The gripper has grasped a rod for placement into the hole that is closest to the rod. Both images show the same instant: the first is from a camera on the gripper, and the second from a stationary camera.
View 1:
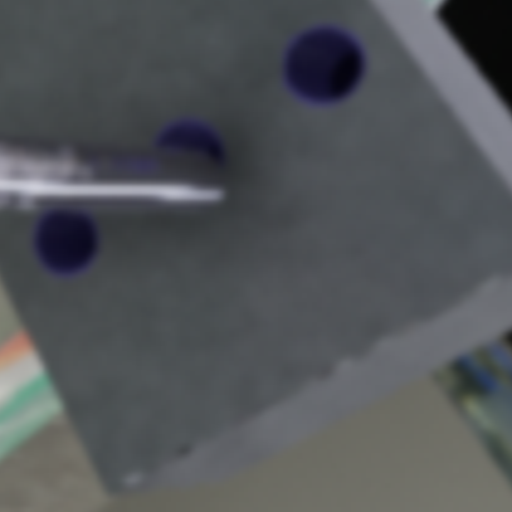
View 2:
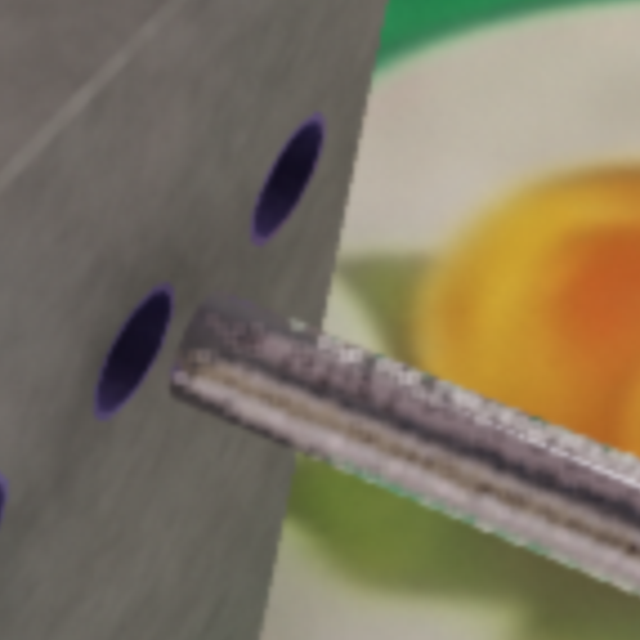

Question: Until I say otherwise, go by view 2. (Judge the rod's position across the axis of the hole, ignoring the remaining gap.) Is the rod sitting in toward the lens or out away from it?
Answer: in
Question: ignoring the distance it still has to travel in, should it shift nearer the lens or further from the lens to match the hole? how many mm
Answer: further from the lens, 4.2 mm
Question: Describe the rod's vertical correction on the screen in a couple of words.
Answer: Move it down
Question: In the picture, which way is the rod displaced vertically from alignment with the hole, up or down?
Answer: Up
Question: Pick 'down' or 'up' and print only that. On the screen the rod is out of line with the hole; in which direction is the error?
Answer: up
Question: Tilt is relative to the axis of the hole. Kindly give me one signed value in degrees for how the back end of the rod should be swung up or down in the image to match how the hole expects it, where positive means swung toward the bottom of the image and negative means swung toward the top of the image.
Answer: +5°
